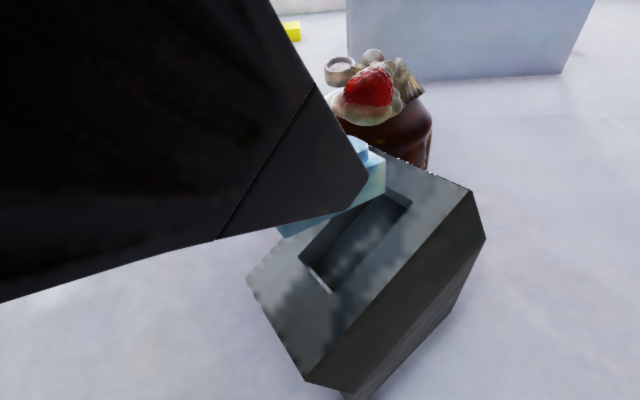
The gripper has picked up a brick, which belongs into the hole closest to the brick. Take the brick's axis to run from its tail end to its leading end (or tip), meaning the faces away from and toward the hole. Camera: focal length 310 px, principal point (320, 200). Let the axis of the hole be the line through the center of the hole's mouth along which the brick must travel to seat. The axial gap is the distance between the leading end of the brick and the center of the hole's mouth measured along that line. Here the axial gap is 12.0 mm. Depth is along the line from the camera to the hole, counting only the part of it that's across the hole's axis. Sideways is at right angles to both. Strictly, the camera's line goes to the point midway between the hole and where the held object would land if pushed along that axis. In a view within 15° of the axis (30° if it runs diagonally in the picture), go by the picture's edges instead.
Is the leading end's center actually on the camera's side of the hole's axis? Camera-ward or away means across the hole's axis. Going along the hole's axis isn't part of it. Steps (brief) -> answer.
Leading end at (323, 200), hole at (352, 231)
Gap along the axis ≈ 12.0 mm
Pushed straight in, it lands at (342, 221)
Its miss has a component of 13.3 px away from the camera
Scale that way ≈ 2.59 px/mm
Offset = 13.3 / 2.59 = 5.1 mm
Final answer: No
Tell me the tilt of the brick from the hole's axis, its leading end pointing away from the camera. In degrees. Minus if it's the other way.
-2
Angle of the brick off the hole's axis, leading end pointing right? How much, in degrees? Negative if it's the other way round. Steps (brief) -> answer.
Leading end at (323, 200)
10 mm back along its center line: (319, 168)
If it were straight, that would be at (304, 178)
The difference has a component of 18.6 px right
At about 3.9 px/mm, that's 18.6 / 3.9 = 4.8 mm
Its tail end leans asin(4.8 / 10) = 29° that way, so its leading end points left
Final answer: -29
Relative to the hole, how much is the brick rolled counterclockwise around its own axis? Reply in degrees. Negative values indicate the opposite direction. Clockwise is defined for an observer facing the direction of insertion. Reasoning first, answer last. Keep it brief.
Across its leading end, its midline runs from (271, 222) to (368, 180)
Matched to the hole, that would run from (272, 223) to (367, 179)
So it's rolled about 2° clockwise
Final answer: -2
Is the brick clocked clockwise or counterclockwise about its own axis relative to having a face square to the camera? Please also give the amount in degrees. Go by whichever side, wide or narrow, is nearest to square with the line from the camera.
Counterclockwise, 28°
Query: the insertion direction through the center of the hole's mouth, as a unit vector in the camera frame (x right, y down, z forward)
[0.50, 0.54, 0.68]
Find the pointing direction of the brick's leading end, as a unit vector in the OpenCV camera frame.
[0.10, 0.81, 0.57]
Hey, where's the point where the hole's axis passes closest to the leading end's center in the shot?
(332, 209)
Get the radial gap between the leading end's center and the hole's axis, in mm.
5.1 mm
